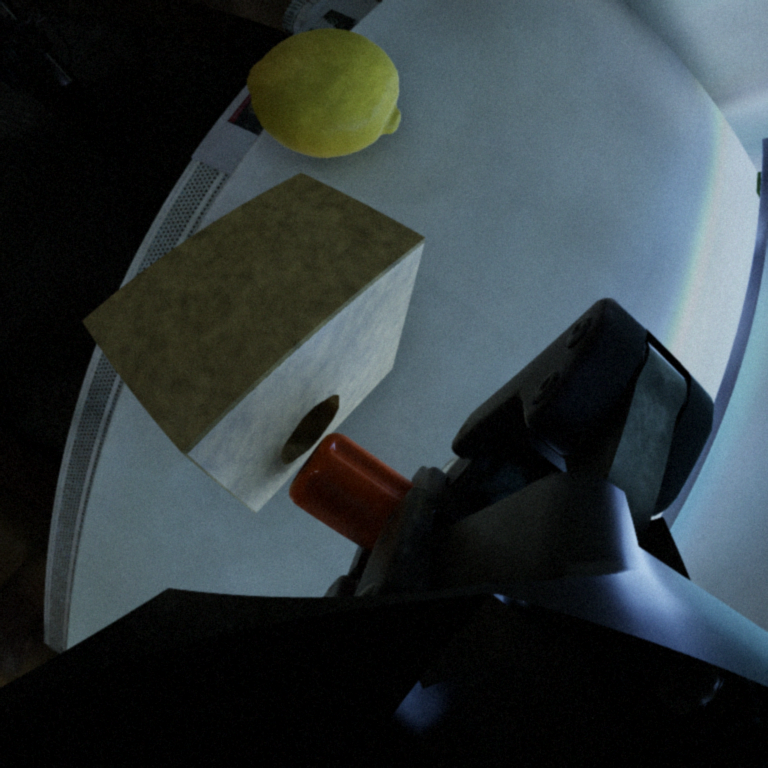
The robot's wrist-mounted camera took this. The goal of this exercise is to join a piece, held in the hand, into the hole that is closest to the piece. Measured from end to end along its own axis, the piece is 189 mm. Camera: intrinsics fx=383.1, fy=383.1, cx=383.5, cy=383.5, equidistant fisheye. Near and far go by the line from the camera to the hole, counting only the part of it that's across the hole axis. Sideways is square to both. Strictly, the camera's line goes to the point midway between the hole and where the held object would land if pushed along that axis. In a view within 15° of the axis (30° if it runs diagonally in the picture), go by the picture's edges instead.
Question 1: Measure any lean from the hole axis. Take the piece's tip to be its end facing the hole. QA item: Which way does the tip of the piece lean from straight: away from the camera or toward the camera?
The tip leans 17° toward the camera.

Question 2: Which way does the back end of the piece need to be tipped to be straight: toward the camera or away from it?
The back end needs to be tipped toward the camera.

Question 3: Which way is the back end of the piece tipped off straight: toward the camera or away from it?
The back end is tipped away from the camera.

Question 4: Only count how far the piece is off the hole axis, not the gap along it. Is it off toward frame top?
No

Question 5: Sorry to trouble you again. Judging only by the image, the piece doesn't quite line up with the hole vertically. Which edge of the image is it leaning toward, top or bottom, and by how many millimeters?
Bottom, 9.0 mm

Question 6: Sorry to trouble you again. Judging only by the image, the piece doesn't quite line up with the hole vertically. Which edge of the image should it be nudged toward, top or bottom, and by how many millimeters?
Top, 9.0 mm

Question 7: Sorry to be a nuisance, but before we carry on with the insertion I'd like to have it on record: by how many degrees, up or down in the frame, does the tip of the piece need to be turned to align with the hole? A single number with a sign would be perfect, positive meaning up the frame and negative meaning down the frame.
+5°
